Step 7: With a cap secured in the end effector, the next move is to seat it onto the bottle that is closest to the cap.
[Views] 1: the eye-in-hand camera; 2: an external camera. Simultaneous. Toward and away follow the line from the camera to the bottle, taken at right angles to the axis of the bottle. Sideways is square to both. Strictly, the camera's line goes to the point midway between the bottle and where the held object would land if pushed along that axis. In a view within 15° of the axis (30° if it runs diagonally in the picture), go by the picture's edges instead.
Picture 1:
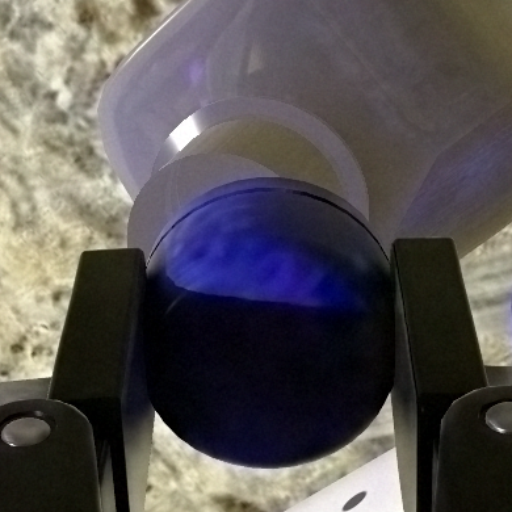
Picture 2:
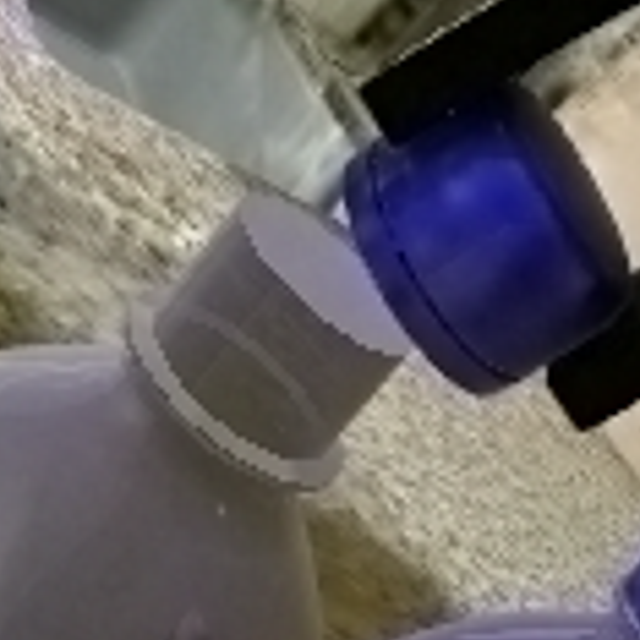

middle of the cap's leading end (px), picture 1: (267, 290)
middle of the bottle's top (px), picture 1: (220, 249)
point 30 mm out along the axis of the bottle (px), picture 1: (145, 343)
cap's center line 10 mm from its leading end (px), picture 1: (267, 330)
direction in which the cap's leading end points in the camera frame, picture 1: [0.09, -0.51, 0.86]
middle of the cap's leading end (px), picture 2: (425, 274)
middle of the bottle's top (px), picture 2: (329, 272)
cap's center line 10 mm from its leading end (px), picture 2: (501, 226)
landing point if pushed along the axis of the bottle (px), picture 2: (380, 325)
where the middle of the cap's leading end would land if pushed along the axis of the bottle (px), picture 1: (282, 268)
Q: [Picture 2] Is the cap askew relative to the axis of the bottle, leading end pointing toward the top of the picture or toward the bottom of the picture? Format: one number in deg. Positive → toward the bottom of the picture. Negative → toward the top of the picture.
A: -14.3
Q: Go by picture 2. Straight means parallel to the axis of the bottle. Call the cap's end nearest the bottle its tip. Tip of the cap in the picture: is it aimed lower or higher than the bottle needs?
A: higher
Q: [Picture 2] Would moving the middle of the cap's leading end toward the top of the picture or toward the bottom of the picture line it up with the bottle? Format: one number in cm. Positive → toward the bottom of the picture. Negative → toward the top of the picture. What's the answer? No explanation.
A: -0.83
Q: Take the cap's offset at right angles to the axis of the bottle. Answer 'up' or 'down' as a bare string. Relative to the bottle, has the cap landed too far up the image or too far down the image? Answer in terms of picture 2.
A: down
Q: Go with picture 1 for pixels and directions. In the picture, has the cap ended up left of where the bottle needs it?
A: No
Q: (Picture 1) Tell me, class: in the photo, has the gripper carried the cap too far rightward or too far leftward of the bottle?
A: It has carried it too far rightward.
